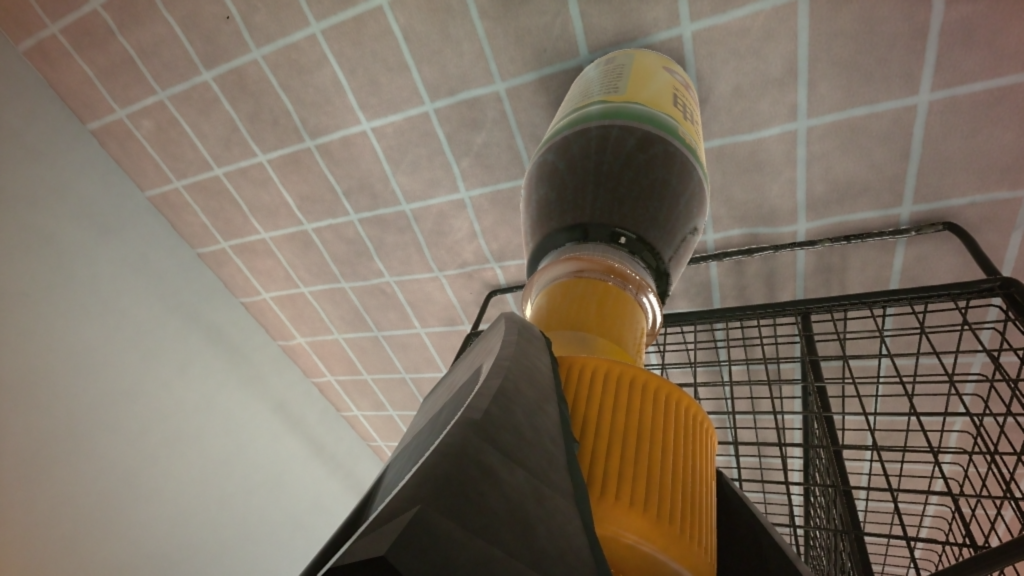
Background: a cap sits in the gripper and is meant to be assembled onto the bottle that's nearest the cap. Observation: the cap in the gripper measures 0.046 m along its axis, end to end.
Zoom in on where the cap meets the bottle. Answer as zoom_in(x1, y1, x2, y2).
zoom_in(360, 20, 850, 510)
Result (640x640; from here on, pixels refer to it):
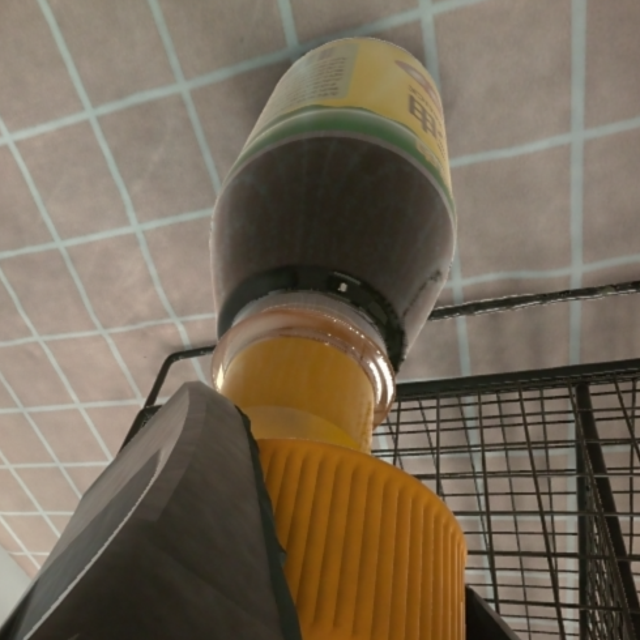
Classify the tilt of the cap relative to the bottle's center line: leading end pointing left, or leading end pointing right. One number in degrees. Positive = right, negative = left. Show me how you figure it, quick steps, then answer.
Leading end at [309, 533]
10 mm back along its center line: [295, 620]
If it were straight, that would be at [296, 619]
The difference has a component of 0.8 px left
At about 10.5 px/mm, that's 0.8 / 10.5 = 0.1 mm
Its back end leans asin(0.1 / 10) = 1° that way, so its leading end points right
=> 1
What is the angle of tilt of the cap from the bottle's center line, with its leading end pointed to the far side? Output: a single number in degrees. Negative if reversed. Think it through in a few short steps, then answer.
If it were straight, the cap would be seen about 55° from end-on
It's seen about 57° from end-on
Its back end leans 57 - 55 = 2° to the far side, so its leading end points to the near side
=> -2
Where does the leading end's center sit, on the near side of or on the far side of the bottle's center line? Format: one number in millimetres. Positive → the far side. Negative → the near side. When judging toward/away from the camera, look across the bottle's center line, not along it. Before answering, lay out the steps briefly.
Leading end at [309, 533], bottle at [282, 467]
Gap along the axis ≈ 19.3 mm
Pushed straight on, it lands at [326, 411]
Its miss has a component of 63.5 px to the near side
Scale that way ≈ 4.8 px/mm
Offset = 63.5 / 4.8 = 13.2 mm
=> -13.2
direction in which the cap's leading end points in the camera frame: [0.27, -0.64, 0.72]
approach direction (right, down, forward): [0.26, -0.62, 0.74]
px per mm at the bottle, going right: 6.8
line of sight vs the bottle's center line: 50°
